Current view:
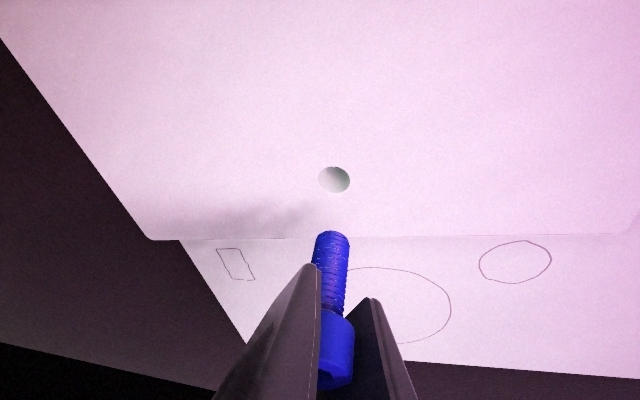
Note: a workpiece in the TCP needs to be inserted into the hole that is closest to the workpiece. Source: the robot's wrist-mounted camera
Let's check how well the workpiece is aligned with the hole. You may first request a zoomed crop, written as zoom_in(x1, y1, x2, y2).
zoom_in(260, 140, 520, 400)
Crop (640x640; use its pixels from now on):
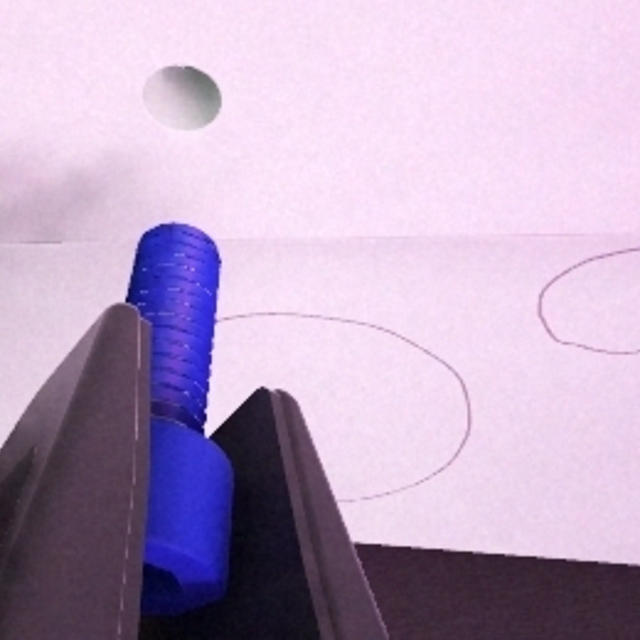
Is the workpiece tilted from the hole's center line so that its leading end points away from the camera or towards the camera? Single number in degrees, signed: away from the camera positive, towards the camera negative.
-1.0
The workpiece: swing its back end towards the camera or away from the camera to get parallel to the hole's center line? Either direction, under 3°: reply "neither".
neither
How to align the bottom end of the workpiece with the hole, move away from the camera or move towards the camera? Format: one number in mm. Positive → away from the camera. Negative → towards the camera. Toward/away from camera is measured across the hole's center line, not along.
-2.8
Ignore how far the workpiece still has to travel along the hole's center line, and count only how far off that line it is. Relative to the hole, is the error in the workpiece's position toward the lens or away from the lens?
Away from the lens
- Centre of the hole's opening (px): [181, 99]
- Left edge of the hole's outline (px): [143, 92]
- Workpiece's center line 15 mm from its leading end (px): [156, 397]
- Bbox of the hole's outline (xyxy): [143, 66, 220, 131]
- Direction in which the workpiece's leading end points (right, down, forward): [0.15, -0.63, 0.77]
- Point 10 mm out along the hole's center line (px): [170, 154]
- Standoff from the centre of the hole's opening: 20.5 mm
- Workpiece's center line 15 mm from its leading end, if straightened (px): [155, 395]
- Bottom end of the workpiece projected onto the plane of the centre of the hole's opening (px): [200, 123]
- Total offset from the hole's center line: 3.8 mm
